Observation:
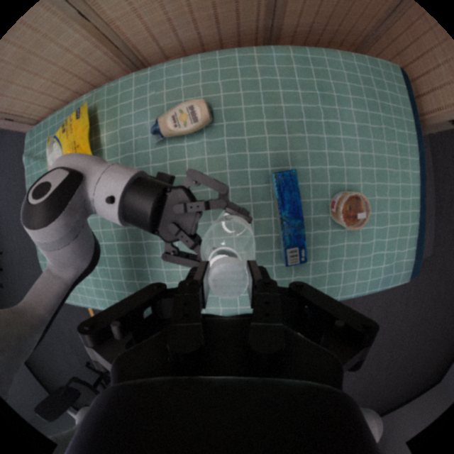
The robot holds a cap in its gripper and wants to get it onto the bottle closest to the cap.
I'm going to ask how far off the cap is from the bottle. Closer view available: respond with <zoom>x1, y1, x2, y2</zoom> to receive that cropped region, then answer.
<zoom>180, 200, 280, 300</zoom>
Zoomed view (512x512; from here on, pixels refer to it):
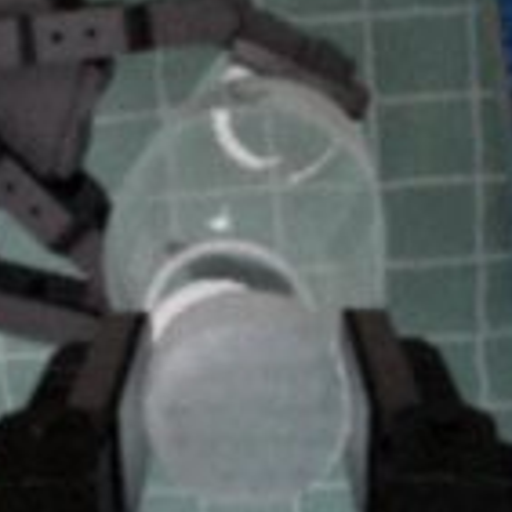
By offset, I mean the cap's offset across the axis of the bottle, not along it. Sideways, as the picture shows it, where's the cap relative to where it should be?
Too far right
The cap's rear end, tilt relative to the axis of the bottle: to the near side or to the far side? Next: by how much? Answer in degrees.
Near side, 2°
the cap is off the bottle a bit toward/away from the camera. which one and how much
toward, 1.3 mm
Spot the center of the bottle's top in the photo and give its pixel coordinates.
(221, 353)
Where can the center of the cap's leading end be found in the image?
(245, 380)
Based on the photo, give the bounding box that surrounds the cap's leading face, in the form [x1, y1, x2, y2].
[147, 288, 344, 466]
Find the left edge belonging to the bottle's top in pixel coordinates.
(143, 335)
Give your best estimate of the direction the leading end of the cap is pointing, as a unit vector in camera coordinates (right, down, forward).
[0.00, -0.19, 0.98]
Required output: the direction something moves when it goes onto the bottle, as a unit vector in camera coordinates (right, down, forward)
[0.08, -0.21, 0.97]
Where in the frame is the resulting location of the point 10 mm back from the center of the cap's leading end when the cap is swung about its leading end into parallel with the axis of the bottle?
(240, 410)
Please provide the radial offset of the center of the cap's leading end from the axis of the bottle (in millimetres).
4.9 mm
